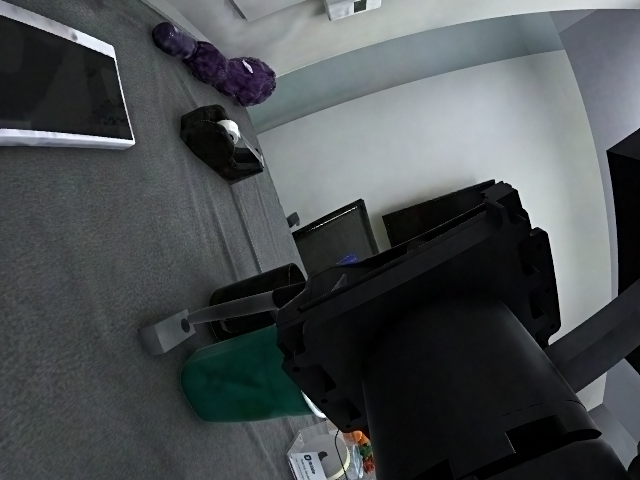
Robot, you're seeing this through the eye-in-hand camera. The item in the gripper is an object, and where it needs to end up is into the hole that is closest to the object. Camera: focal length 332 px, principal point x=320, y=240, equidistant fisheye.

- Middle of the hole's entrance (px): x=185, y=325

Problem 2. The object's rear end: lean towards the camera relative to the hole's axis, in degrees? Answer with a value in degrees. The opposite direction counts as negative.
20.8

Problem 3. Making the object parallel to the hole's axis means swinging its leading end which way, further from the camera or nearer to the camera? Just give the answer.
Nearer
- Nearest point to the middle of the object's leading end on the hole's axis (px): x=194, y=323
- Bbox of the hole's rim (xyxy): [180, 318, 189, 332]
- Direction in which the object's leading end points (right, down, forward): [-0.81, 0.31, 0.50]
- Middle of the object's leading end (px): x=190, y=319
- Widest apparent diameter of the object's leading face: 10 px
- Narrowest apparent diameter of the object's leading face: 8 px

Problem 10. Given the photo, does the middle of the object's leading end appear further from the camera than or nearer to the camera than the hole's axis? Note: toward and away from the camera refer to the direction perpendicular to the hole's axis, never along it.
Nearer

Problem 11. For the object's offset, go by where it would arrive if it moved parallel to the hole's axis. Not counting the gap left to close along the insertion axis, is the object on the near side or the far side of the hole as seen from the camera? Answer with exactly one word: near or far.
near
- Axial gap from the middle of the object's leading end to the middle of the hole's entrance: 1.03 cm
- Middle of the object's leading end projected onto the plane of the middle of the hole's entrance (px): x=181, y=321
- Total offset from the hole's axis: 0.61 cm
